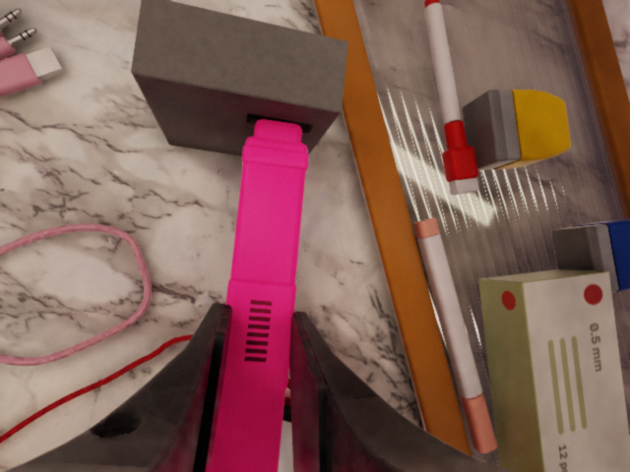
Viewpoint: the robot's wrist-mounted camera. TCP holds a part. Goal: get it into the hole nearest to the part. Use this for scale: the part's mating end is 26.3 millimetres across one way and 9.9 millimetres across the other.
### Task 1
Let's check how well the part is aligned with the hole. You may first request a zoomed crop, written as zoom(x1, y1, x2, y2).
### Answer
zoom(130, 80, 400, 350)
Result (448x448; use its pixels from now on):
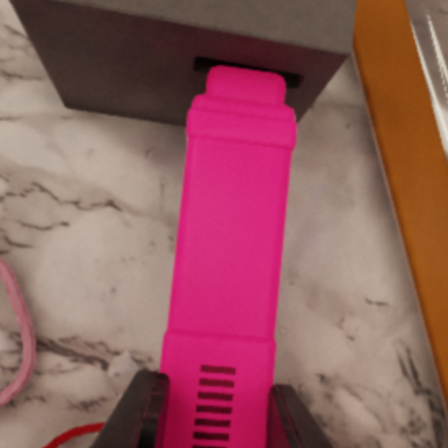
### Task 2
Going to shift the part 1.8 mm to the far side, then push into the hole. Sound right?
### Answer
Not yet. Turn the part 4 degrees clockwise, as seen from its rear end. Then make that move, and guide it straight in.
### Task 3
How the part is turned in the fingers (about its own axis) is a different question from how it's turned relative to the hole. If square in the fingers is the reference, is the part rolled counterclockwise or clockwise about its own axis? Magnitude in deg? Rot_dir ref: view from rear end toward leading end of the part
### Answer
counterclockwise, 1 degree
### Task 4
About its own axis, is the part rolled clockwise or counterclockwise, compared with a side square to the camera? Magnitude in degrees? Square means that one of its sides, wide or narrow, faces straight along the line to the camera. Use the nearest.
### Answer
clockwise, 1 degree
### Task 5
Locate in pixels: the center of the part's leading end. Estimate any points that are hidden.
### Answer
(247, 71)
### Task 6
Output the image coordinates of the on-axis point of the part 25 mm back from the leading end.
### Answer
(237, 169)
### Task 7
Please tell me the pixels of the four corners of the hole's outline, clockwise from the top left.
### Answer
(194, 55), (306, 75), (297, 89), (192, 71)
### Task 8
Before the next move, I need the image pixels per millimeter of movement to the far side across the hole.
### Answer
1.4
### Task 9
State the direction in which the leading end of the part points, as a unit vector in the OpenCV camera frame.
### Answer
[0.09, -0.99, 0.10]
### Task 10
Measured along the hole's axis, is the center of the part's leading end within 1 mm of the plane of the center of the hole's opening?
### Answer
yes
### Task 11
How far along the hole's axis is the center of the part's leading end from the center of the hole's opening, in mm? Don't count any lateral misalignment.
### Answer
0.1 mm
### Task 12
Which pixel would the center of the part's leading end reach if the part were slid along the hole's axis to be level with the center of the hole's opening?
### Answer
(247, 70)
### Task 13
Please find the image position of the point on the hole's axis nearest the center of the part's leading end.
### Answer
(248, 73)
